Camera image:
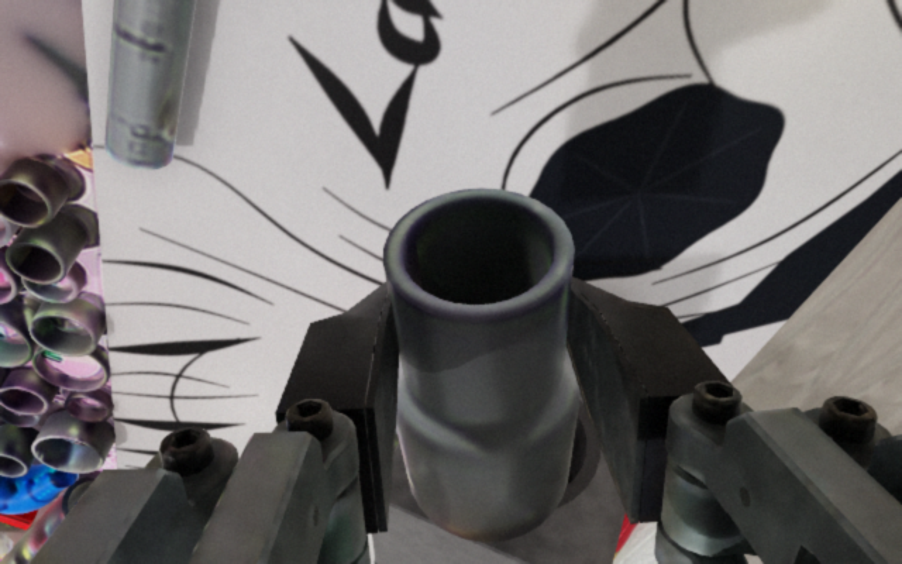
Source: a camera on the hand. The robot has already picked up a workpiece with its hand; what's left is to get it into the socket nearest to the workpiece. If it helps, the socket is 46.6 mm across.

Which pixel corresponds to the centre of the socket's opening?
(515,435)
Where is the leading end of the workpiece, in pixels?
(487,461)
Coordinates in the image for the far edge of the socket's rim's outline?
(522,380)
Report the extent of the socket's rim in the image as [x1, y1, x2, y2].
[445, 379, 586, 500]
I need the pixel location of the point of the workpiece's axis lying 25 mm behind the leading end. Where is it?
(484,410)
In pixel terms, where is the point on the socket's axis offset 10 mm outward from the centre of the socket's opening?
(518,416)
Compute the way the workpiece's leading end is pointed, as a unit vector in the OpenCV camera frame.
[0.07, 0.69, 0.72]
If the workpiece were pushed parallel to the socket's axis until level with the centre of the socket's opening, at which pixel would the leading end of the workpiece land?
(481,514)
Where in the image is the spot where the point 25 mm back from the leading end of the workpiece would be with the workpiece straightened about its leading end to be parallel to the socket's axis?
(493,404)
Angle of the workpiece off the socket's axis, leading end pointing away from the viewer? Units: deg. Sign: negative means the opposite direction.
+5.2
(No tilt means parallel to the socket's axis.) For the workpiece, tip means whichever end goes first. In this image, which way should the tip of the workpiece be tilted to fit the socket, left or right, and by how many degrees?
Left, 4.3 degrees
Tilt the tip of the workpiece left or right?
Left
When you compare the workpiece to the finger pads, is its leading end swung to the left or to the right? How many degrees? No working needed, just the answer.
Right, 2.5°
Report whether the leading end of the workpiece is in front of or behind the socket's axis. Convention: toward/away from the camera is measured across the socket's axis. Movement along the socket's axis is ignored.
In front
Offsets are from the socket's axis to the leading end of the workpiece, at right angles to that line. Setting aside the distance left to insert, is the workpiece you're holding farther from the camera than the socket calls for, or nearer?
Nearer
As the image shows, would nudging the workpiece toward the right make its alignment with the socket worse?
No
